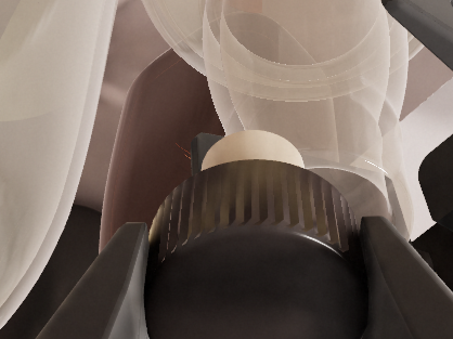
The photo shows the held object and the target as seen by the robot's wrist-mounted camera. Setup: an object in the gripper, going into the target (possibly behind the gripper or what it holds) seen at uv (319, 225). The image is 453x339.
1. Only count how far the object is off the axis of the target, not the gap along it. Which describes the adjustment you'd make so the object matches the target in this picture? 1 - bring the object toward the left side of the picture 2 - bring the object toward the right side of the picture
2
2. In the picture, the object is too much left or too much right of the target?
Too much left
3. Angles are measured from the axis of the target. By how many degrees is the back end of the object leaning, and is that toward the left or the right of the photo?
2°, toward the right.
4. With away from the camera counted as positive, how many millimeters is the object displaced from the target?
-13 mm
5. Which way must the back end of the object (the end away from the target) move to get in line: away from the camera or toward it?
Away from the camera
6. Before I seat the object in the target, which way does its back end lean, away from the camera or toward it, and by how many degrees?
Toward the camera, by 2 degrees.
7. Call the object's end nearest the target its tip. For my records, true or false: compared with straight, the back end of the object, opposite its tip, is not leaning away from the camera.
True
